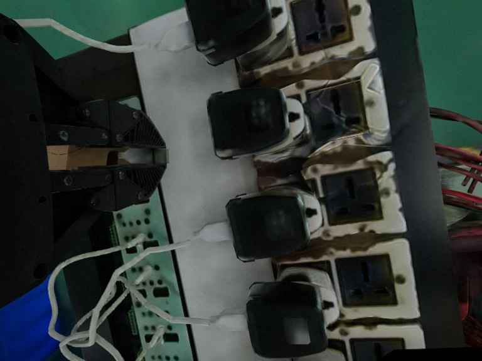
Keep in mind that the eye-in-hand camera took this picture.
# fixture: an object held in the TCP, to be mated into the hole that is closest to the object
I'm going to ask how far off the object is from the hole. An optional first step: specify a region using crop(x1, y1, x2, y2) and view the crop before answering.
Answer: crop(80, 90, 190, 200)
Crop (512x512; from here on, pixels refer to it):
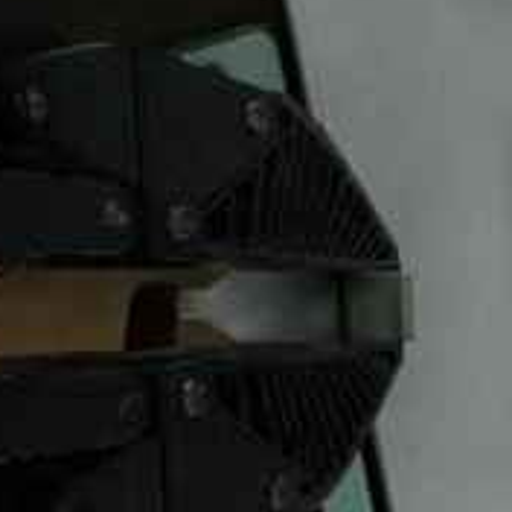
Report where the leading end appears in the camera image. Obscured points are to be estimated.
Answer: (184, 304)
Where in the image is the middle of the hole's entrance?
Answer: (150, 337)
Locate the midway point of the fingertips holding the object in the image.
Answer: (336, 306)
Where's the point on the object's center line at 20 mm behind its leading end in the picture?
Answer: (286, 306)
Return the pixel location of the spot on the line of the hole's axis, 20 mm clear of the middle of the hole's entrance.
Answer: (248, 365)
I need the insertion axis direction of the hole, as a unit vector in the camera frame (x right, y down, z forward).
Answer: [-0.96, -0.25, 0.14]
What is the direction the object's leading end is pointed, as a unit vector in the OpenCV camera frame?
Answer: [-0.99, -0.03, 0.12]
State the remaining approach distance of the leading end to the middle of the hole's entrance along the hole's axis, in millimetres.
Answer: 2.4 mm
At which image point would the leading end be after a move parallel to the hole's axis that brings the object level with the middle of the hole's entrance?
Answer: (173, 301)
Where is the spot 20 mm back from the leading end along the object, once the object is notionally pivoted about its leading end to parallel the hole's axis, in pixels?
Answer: (282, 331)
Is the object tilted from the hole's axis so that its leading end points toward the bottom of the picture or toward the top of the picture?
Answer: Down
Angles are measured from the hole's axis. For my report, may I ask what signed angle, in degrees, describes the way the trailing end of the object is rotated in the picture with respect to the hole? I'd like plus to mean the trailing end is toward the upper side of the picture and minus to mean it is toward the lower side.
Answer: +13°
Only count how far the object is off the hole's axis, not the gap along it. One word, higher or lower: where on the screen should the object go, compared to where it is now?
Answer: lower
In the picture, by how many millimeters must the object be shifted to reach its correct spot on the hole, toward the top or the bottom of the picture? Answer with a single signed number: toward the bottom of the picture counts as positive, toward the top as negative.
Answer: +7.4 mm
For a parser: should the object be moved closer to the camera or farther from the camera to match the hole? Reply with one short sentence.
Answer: It should be moved closer to the camera.
